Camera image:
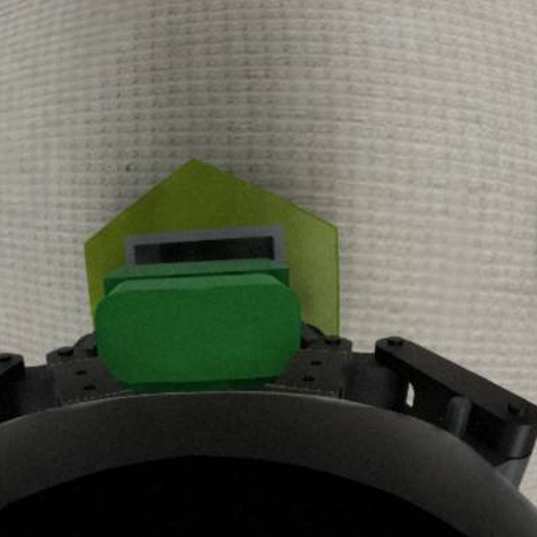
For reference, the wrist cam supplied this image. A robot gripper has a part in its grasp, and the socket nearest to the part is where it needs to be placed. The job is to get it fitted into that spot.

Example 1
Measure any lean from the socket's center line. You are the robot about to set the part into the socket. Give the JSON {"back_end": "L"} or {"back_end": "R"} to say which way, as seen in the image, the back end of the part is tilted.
{"back_end": "R"}

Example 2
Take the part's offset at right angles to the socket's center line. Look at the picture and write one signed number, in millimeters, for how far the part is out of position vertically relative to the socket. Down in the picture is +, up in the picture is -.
+7.2 mm

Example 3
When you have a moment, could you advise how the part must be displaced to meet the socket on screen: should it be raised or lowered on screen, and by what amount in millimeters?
Raised, 7.2 mm

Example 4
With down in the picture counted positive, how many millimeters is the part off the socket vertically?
7.2 mm
